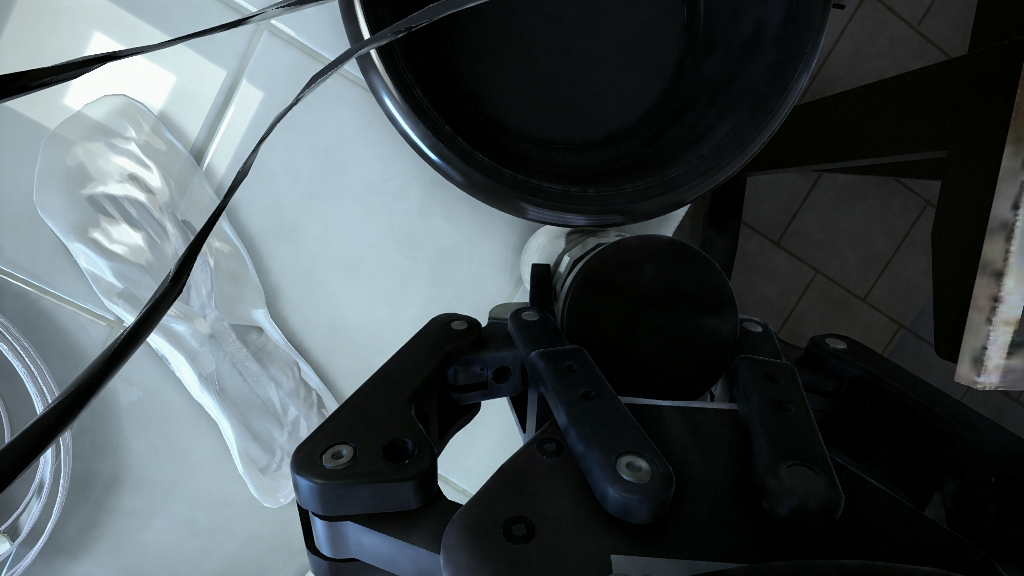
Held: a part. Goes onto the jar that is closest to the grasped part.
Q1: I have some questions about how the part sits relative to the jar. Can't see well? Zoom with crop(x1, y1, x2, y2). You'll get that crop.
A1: crop(450, 190, 730, 470)
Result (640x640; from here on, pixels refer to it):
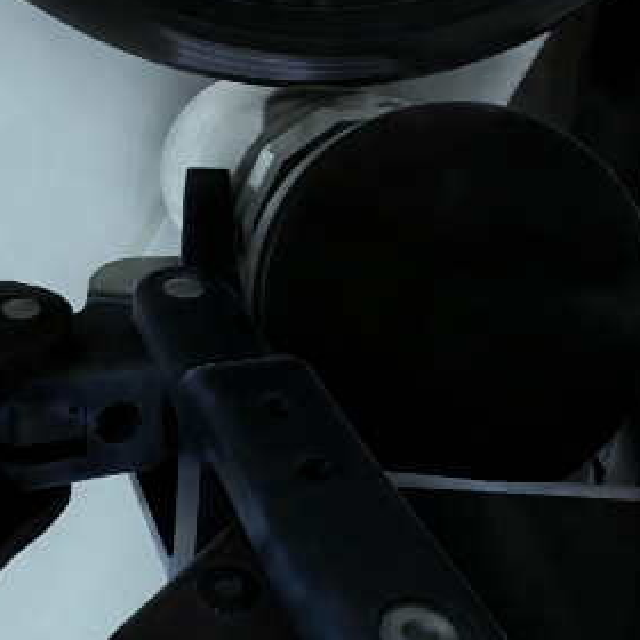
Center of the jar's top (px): (377, 242)
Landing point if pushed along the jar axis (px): (368, 256)
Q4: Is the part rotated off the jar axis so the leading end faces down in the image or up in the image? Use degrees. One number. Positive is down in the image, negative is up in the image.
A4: 10
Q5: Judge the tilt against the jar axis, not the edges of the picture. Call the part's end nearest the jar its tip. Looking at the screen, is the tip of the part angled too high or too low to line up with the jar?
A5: Too low
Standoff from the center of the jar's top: 24.6 mm
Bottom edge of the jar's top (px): (372, 375)
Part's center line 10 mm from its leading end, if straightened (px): (464, 321)
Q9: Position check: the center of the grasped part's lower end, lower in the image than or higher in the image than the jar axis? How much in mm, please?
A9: 1.9 mm lower
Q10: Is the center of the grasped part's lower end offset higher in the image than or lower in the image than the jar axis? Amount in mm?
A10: 1.9 mm lower
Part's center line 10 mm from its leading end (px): (456, 305)
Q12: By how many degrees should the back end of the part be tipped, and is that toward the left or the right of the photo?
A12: 5°, toward the right.
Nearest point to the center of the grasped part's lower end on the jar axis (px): (442, 283)
